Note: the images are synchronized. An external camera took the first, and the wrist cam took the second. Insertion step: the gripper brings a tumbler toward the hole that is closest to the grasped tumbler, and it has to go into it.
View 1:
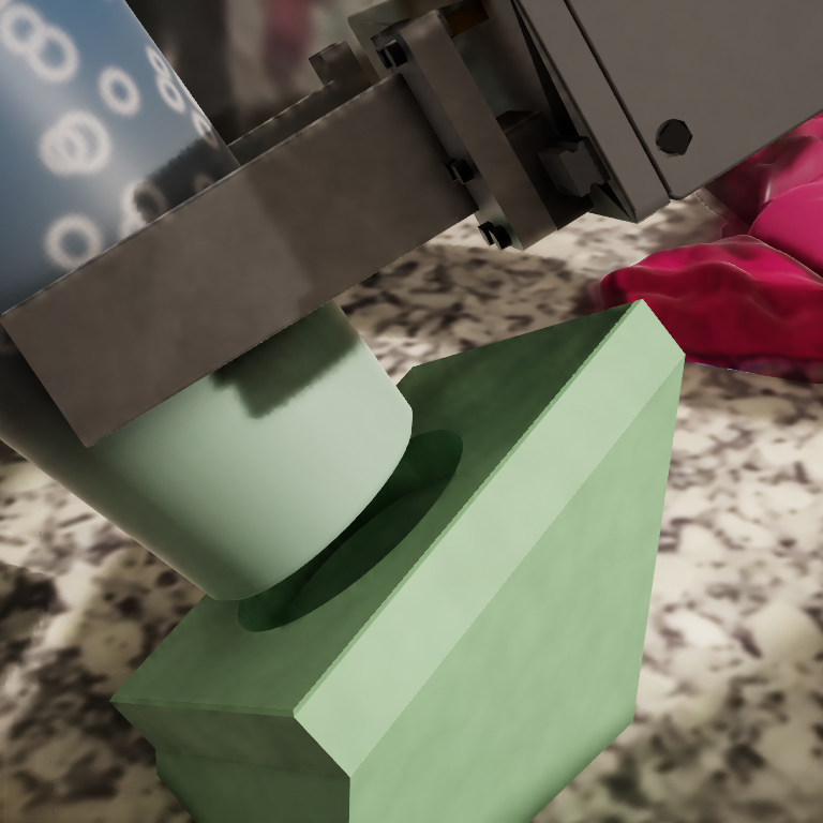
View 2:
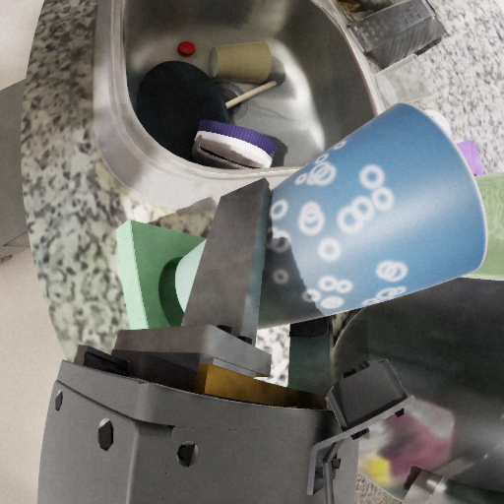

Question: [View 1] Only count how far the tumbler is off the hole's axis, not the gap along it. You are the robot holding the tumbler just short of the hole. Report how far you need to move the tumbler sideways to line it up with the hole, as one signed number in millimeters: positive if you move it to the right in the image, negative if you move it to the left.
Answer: +2.0 mm
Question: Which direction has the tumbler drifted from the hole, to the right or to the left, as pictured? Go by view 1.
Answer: It has drifted to the left.
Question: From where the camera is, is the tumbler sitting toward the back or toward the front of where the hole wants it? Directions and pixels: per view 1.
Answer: back
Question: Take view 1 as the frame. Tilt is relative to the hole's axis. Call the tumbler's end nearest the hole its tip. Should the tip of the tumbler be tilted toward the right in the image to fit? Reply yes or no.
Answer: no
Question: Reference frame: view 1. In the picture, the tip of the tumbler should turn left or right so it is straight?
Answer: left
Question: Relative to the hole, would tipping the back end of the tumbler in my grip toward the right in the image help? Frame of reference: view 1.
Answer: Yes
